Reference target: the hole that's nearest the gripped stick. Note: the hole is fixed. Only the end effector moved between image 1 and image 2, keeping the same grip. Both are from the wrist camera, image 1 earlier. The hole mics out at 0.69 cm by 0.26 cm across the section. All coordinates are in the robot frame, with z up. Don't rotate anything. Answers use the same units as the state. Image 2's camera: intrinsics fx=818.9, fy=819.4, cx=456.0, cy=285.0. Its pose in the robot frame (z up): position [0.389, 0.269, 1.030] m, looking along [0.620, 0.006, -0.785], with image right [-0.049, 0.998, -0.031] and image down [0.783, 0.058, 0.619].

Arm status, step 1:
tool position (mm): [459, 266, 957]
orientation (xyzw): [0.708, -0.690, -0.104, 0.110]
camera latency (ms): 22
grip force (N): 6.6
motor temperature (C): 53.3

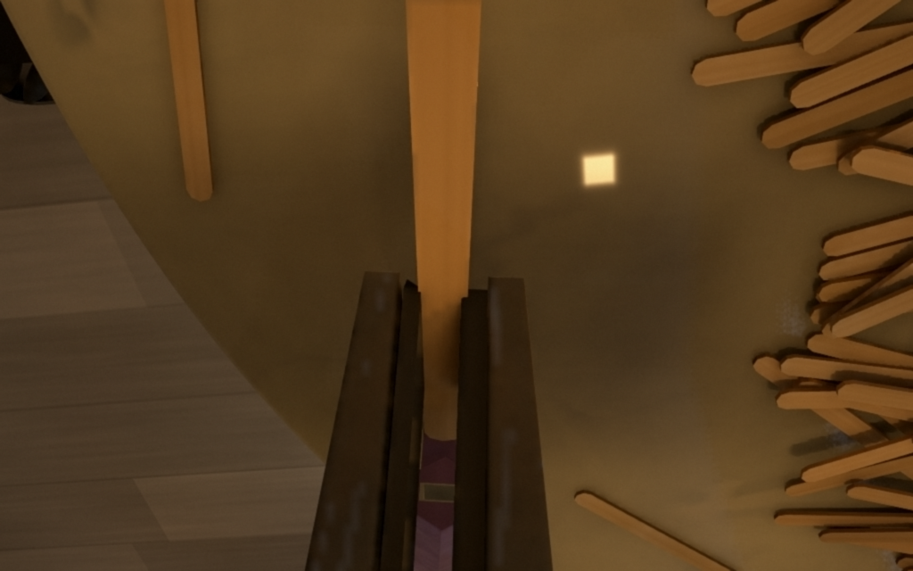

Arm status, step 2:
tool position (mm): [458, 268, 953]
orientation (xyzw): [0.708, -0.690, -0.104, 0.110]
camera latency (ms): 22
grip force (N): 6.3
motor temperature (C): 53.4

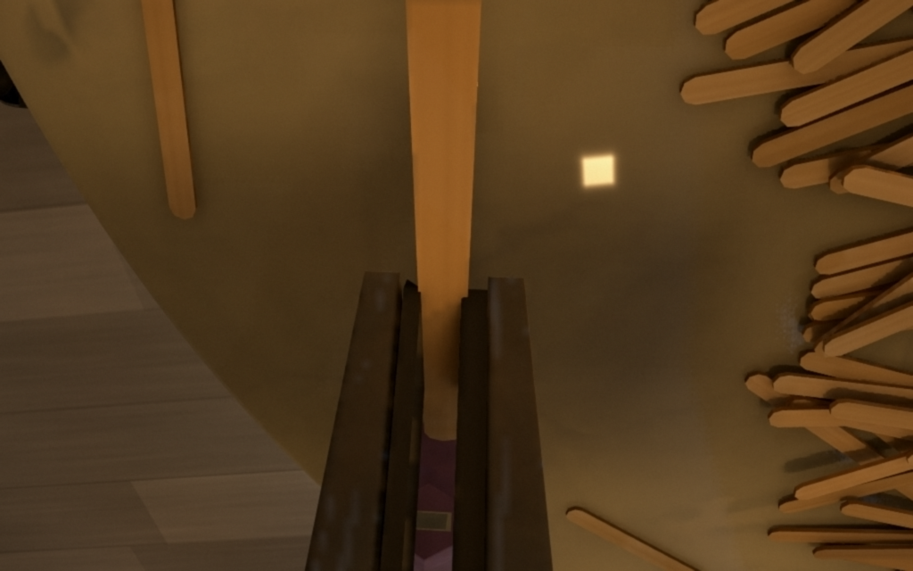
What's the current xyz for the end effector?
[458, 268, 953]

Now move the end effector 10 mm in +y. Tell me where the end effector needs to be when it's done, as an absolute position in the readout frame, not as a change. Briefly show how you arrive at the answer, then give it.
Now at [458, 268, 953]
Move by [0, 10, 0]
x: 458 + 0 = 458
y: 268 + 10 = 278
z: 953 + 0 = 953
So: [458, 278, 953]

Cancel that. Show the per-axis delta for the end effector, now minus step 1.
[-1, 2, -4]
